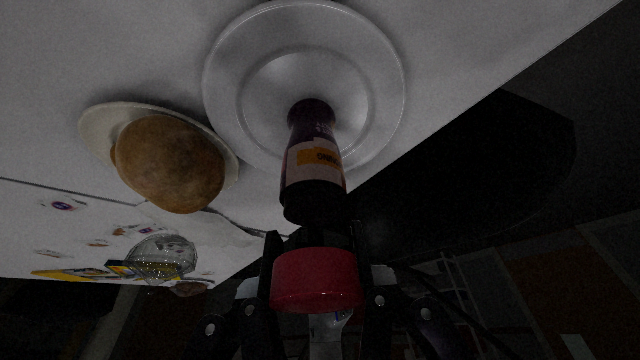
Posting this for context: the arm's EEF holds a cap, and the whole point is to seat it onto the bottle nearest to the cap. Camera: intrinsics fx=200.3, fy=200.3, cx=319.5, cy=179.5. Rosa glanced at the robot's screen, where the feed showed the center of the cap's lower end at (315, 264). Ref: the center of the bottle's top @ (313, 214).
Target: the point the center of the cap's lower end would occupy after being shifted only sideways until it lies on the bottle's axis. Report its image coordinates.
(315, 264)
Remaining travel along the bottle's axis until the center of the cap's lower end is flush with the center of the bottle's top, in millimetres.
33.0 mm
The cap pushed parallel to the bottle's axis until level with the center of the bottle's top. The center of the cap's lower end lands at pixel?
(314, 214)
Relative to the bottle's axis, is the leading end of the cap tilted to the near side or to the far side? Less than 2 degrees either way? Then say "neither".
far side
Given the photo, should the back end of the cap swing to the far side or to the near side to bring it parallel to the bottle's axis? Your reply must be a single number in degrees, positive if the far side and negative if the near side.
5
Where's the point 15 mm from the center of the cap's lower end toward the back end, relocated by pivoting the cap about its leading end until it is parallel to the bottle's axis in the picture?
(316, 292)
